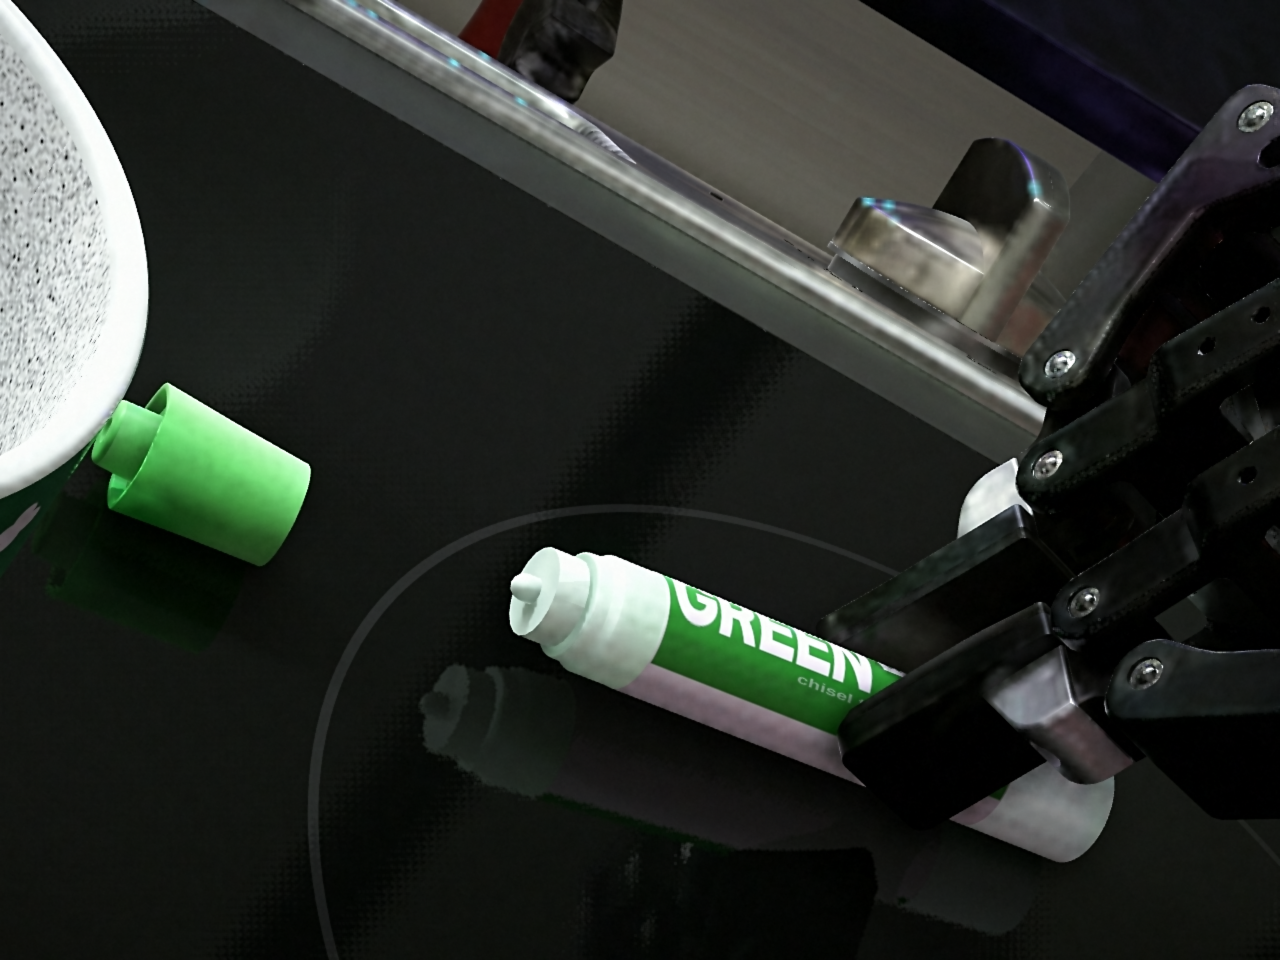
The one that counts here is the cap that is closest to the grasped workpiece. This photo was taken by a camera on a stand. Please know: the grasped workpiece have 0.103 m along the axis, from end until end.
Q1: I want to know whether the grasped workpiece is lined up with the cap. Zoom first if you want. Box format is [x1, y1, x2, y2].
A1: [90, 230, 820, 960]
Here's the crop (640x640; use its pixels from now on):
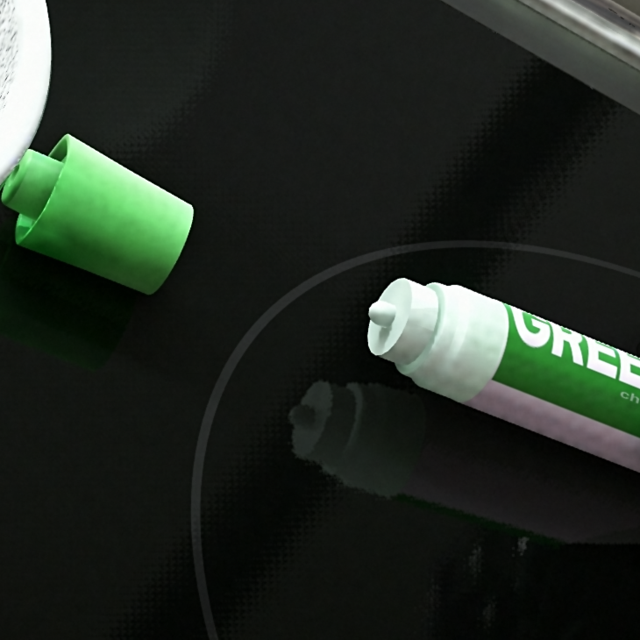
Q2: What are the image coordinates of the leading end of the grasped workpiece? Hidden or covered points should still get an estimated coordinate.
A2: (370, 309)
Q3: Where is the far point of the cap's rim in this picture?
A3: (160, 245)
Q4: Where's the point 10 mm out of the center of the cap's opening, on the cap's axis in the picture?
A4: (224, 276)
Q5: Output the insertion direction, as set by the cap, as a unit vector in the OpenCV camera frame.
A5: [-0.85, -0.42, -0.30]
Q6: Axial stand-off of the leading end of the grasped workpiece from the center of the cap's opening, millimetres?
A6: 34.6 mm
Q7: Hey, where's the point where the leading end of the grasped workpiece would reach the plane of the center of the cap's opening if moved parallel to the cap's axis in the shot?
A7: (183, 218)
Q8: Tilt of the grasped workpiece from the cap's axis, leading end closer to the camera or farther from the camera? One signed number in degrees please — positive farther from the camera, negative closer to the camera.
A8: -8.8
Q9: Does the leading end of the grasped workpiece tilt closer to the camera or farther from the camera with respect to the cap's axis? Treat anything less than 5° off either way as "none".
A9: closer
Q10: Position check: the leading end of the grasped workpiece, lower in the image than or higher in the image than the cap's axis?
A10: higher
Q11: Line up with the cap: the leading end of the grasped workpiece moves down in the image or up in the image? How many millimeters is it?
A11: 5.5 mm down
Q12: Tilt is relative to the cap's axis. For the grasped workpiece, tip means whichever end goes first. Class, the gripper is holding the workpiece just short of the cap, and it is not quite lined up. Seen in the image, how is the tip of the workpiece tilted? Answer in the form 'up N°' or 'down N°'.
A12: down 3.8°
